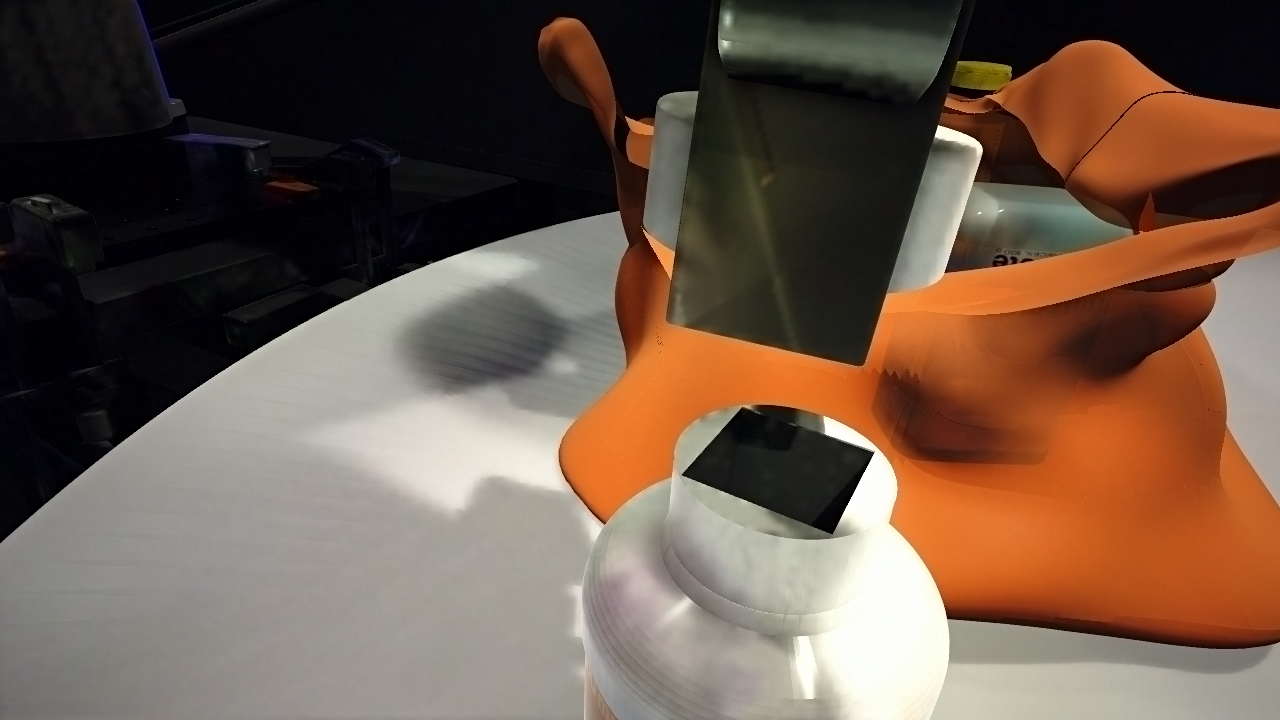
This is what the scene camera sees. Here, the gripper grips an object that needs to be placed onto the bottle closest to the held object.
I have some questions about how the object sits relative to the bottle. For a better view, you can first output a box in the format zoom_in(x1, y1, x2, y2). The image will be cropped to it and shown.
zoom_in(530, 100, 1110, 680)
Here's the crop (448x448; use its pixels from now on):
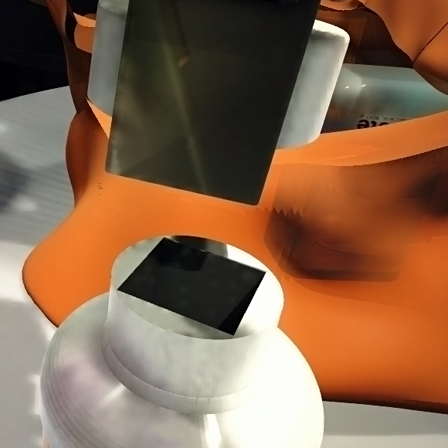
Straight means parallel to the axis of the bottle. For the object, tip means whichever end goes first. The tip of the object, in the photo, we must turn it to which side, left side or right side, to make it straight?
right
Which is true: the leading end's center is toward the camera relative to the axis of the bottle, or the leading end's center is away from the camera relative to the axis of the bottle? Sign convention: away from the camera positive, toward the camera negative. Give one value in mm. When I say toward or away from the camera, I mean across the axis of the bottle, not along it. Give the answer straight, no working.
9
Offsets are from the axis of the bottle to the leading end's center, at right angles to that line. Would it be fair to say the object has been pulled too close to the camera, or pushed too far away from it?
pushed
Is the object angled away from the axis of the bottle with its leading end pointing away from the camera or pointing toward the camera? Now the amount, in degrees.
toward, 3°
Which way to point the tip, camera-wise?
Away from the camera.
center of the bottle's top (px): [195, 280]
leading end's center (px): [200, 106]
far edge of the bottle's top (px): [201, 237]
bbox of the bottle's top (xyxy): [112, 235, 284, 339]
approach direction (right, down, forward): [-0.05, 0.88, 0.48]
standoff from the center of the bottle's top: 30 mm
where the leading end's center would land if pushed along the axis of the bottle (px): [178, 250]
